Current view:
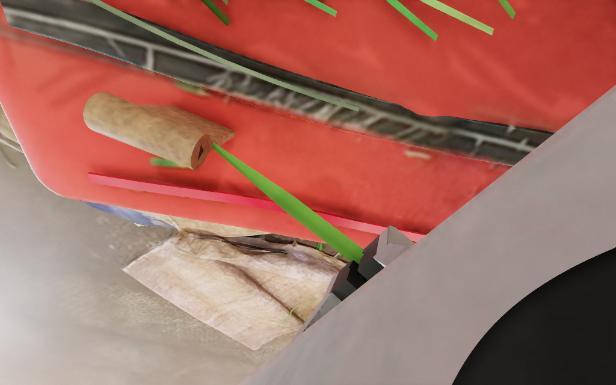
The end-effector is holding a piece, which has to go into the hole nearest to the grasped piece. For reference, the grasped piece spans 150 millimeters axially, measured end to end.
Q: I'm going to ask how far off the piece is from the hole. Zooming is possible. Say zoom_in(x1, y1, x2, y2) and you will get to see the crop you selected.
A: zoom_in(170, 100, 280, 210)
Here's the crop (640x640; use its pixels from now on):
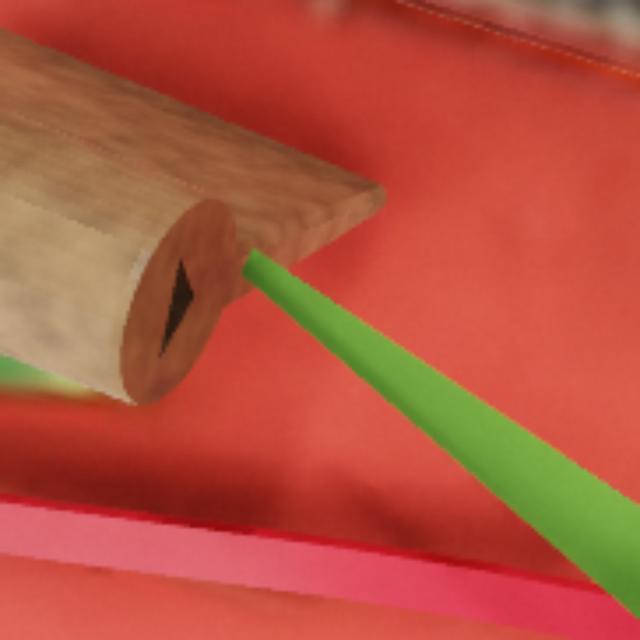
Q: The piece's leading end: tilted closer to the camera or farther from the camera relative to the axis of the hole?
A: Farther
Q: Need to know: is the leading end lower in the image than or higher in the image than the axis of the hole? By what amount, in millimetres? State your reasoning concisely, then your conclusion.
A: Leading end at [249, 260], hole at [182, 303]
Gap along the axis ≈ 3.5 mm
Pushed straight in, it lands at [197, 239]
Its miss has a component of 64.6 px up in the image
Scale that way ≈ 14.87 px/mm
Offset = 64.6 / 14.87 = 4.3 mm
Answer: Higher, 4.3 mm
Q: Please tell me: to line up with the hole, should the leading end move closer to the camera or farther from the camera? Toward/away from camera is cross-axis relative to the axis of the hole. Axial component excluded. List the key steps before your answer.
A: Leading end at [249, 260], hole at [182, 303]
Gap along the axis ≈ 3.5 mm
Pushed straight in, it lands at [197, 239]
Its miss has a component of 8.9 px closer to the camera
Scale that way ≈ 6.0 px/mm
Offset = 8.9 / 6.0 = 1.5 mm
Answer: Farther
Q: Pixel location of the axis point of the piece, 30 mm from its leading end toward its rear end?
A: [607, 531]
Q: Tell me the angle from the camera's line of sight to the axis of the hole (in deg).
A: 69°
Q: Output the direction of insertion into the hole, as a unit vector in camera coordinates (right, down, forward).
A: [-0.92, -0.37, -0.14]
